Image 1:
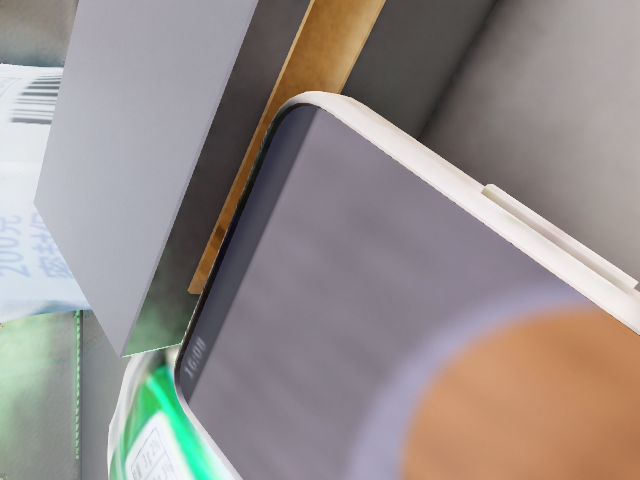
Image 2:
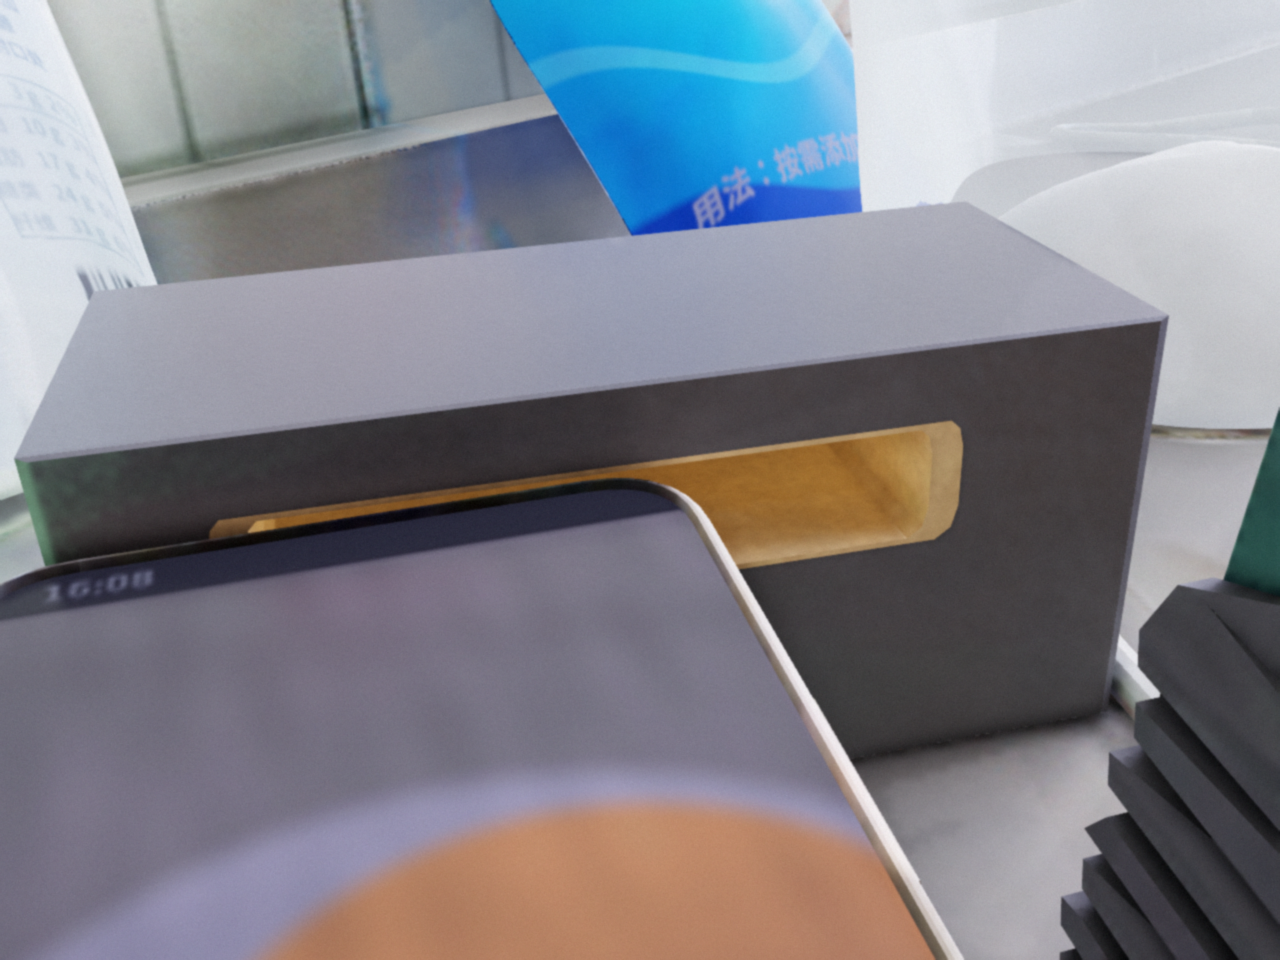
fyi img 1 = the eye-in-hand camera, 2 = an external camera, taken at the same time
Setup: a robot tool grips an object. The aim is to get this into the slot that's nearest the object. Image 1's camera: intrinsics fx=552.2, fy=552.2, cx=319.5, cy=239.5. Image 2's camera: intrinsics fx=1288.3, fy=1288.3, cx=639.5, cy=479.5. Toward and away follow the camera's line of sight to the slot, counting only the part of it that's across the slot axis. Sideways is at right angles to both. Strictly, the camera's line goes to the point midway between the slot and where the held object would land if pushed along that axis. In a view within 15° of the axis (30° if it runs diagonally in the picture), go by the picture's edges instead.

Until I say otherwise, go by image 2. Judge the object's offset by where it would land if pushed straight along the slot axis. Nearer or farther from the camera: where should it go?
farther
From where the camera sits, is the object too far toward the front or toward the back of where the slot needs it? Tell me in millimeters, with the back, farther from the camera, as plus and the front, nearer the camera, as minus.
-6.7 mm
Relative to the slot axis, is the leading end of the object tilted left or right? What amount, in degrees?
left, 2°
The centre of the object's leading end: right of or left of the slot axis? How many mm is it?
left, 29.0 mm
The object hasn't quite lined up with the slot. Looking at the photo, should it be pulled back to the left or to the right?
It should be pulled back to the right.
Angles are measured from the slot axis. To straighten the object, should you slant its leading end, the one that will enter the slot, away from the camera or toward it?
away
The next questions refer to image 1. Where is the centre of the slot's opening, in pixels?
[297, 115]
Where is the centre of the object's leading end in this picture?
[232, 248]
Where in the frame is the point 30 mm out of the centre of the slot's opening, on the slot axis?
[406, 213]
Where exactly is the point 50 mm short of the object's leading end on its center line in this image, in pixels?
[416, 434]
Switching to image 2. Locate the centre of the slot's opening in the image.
[608, 529]
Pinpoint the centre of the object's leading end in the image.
[347, 550]
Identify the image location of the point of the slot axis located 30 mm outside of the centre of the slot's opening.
[670, 675]
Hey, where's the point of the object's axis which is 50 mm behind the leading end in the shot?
[395, 903]
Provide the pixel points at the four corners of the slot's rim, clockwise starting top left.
[241, 523], [934, 428], [926, 535], [264, 636]
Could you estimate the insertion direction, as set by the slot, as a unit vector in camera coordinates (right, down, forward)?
[-0.22, -0.44, 0.87]
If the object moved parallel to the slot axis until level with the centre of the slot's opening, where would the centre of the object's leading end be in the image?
[347, 540]
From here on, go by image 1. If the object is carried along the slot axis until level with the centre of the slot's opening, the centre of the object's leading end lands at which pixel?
[226, 240]
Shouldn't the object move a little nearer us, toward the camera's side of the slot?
Yes
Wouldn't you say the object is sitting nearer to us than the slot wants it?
No
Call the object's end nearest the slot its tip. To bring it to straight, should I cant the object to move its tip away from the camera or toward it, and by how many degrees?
Tip away from the camera, 3°
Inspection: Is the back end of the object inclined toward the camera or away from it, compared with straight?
The back end is inclined 3° away from the camera.
